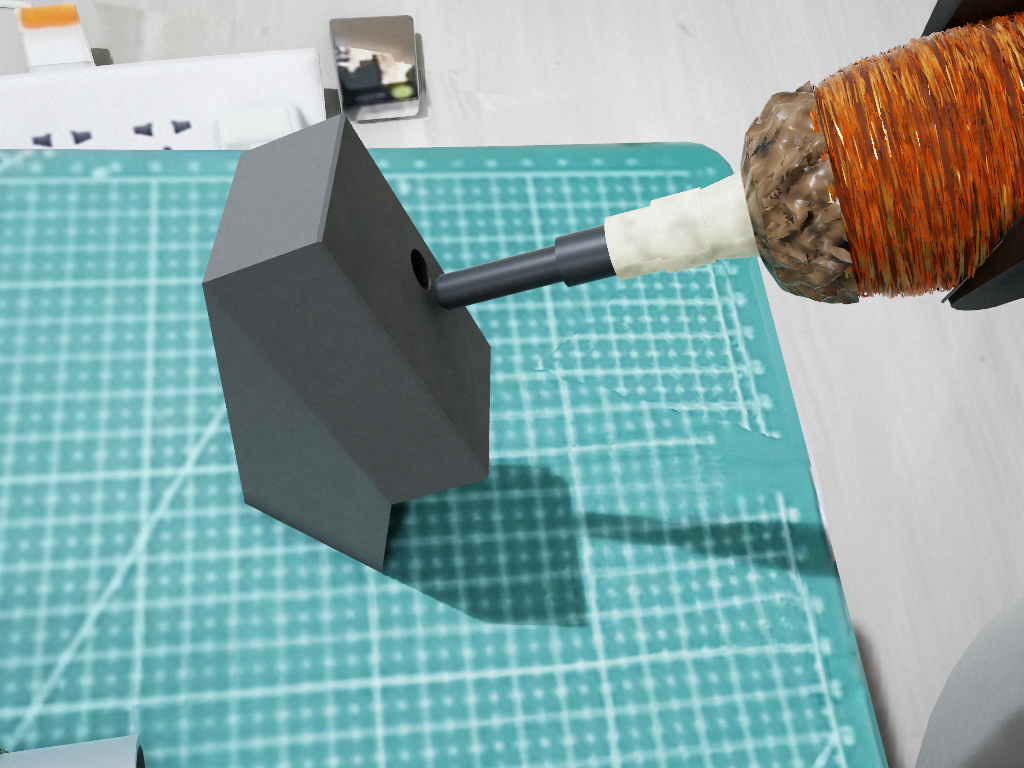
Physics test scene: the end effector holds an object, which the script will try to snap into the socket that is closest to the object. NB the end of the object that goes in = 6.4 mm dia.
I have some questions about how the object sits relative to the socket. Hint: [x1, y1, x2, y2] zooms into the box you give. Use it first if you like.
[380, 170, 580, 370]
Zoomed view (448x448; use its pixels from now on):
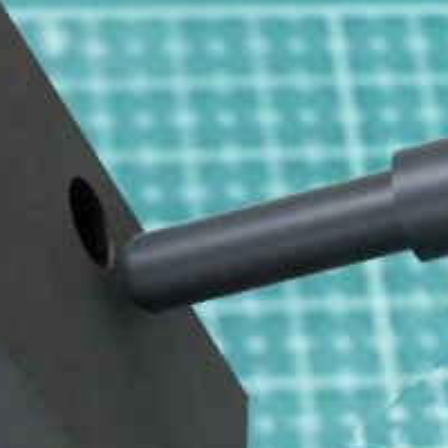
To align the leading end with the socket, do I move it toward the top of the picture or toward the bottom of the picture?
up
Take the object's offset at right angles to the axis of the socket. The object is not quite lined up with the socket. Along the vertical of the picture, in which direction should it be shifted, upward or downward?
Upward
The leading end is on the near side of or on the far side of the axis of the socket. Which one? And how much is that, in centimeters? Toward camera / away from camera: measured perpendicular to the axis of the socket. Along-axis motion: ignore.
0.1 cm to the far side
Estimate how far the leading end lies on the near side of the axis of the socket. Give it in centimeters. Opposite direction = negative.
-0.1
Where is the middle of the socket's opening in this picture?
(91, 223)
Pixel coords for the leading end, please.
(134, 277)
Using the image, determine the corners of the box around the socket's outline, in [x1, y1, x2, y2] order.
[69, 176, 113, 269]
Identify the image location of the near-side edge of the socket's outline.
(75, 227)
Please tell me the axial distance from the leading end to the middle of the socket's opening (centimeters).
0.2
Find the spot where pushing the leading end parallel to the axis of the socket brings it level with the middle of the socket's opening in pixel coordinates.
(114, 283)
